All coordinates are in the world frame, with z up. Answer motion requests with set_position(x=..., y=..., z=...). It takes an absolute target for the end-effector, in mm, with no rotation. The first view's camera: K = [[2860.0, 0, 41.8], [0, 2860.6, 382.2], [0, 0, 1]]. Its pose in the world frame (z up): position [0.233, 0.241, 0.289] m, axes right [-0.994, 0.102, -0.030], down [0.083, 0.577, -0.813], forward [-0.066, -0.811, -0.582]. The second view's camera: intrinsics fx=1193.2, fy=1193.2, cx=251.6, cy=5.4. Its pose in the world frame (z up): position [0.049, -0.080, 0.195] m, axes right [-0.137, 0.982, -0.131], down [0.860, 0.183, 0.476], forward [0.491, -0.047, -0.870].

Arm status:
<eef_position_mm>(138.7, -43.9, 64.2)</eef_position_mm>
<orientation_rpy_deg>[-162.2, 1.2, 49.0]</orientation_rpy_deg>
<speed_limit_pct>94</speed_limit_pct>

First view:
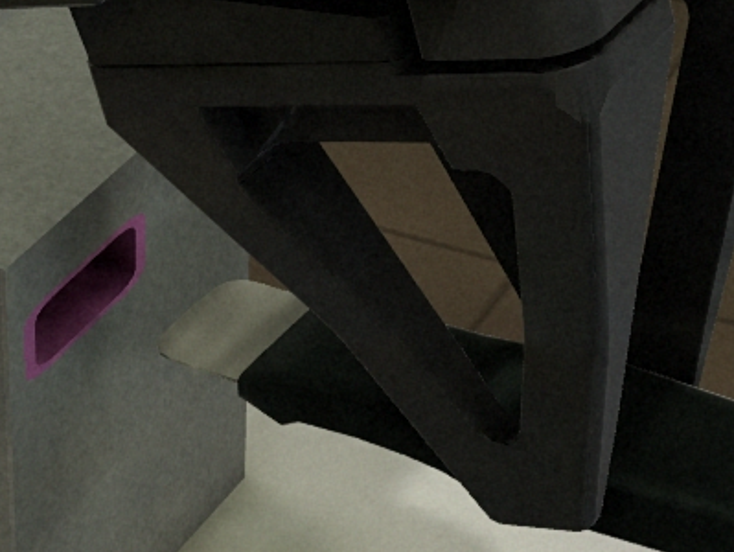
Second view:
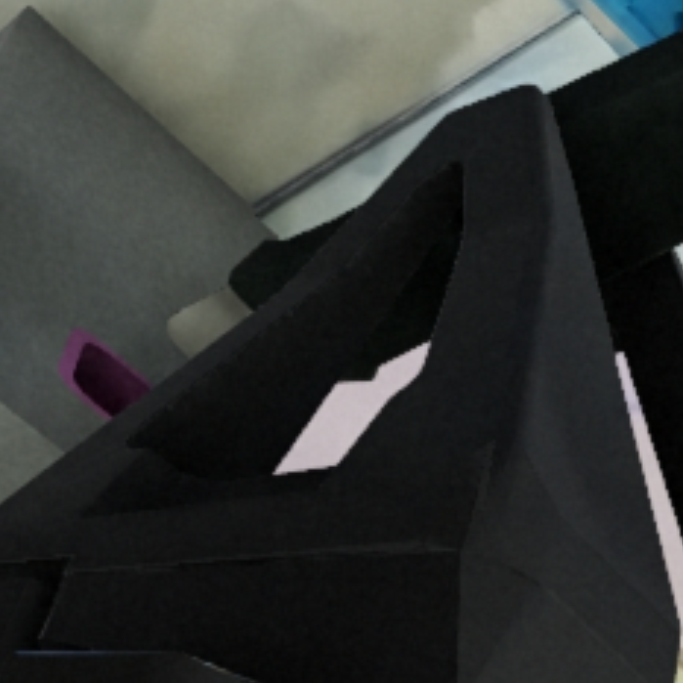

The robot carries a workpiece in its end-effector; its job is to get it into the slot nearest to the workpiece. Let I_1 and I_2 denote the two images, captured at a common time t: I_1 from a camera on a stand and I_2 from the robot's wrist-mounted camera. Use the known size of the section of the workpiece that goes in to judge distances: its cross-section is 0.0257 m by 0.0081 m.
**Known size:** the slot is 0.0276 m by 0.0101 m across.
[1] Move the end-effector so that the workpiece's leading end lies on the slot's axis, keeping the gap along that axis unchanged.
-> set_position(x=139.7, y=-42.6, z=63.0)
